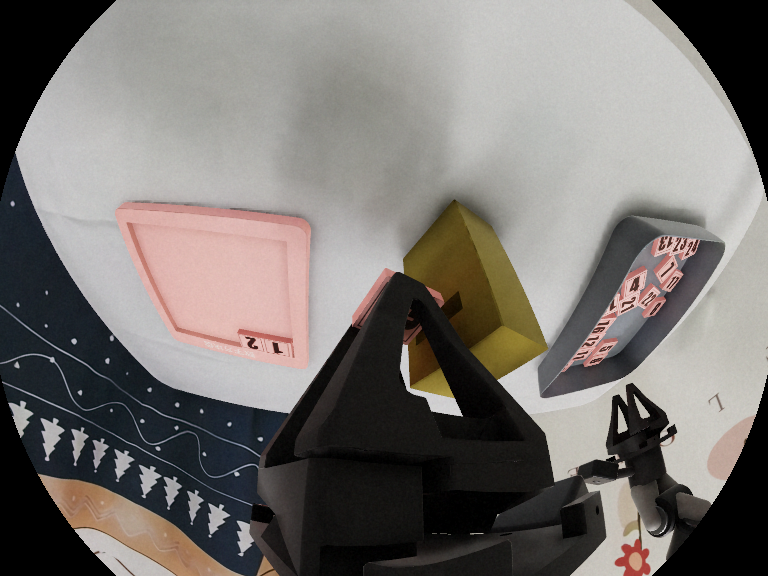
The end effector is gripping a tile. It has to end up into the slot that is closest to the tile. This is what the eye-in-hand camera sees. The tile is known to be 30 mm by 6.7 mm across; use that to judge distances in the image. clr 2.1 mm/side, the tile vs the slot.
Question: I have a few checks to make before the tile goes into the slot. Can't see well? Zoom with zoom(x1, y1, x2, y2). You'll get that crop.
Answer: zoom(320, 250, 490, 420)
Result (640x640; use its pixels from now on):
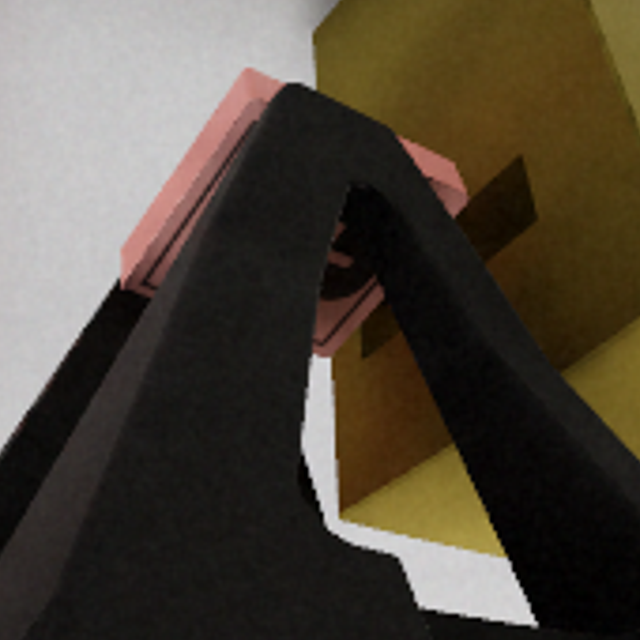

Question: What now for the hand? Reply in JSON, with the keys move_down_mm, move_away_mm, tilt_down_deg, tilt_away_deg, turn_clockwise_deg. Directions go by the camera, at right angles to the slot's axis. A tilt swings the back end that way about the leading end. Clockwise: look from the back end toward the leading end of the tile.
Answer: {"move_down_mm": -2.7, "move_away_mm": 0.8, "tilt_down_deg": -1, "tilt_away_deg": 1, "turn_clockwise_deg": 11}

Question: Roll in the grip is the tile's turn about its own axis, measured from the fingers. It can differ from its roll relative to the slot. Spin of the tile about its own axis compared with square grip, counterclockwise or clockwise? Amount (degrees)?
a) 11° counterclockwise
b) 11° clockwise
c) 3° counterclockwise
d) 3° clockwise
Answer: a

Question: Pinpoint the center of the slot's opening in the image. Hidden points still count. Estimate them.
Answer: (439, 262)

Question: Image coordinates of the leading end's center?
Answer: (390, 265)

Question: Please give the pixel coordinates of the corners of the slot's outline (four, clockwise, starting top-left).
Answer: (357, 296), (521, 152), (538, 220), (362, 361)

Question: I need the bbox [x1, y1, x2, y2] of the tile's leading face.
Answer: [319, 163, 472, 360]

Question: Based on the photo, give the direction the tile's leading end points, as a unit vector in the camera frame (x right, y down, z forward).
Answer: [0.85, 0.36, 0.38]

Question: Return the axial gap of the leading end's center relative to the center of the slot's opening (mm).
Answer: 7.1 mm

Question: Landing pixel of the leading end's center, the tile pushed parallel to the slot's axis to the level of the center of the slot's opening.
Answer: (434, 283)

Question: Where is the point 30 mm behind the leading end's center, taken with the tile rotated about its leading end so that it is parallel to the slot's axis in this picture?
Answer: (179, 176)
